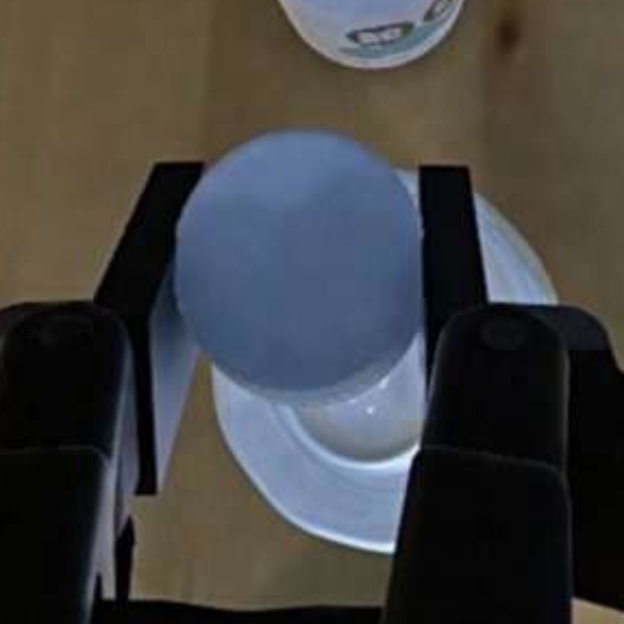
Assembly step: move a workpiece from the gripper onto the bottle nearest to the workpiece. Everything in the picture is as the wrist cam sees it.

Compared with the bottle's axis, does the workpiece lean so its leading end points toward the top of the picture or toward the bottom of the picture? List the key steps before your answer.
Leading end at [308, 276]
10 mm back along its center line: [300, 259]
If it were straight, that would be at [300, 274]
The difference has a component of 14.7 px toward the top of the picture
At about 9.01 px/mm, that's 14.7 / 9.01 = 1.6 mm
Its tail end leans asin(1.6 / 10) = 9° that way, so its leading end points toward the bottom of the picture
Answer: Down
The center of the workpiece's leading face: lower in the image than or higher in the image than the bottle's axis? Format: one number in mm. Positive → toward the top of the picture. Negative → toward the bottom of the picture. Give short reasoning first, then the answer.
Leading end at [308, 276], bottle at [364, 367]
Gap along the axis ≈ 17.9 mm
Pushed straight on, it lands at [322, 279]
Its miss has a component of 88.1 px toward the top of the picture
Scale that way ≈ 7.83 px/mm
Offset = 88.1 / 7.83 = 11.3 mm
Answer: 11.3
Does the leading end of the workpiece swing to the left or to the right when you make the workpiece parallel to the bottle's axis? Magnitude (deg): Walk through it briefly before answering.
Leading end at [308, 276]
10 mm back along its center line: [300, 259]
If it were straight, that would be at [300, 274]
The difference has a component of 0.5 px to the right
At about 8.5 px/mm, that's 0.5 / 8.5 = 0.1 mm
Its tail end leans asin(0.1 / 10) = 1° that way, so its leading end points to the left
Answer: Right, 1°
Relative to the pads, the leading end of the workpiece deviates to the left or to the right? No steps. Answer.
Right
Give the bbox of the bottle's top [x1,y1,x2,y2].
[273, 270, 456, 469]
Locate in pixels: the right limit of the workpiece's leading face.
[429, 276]
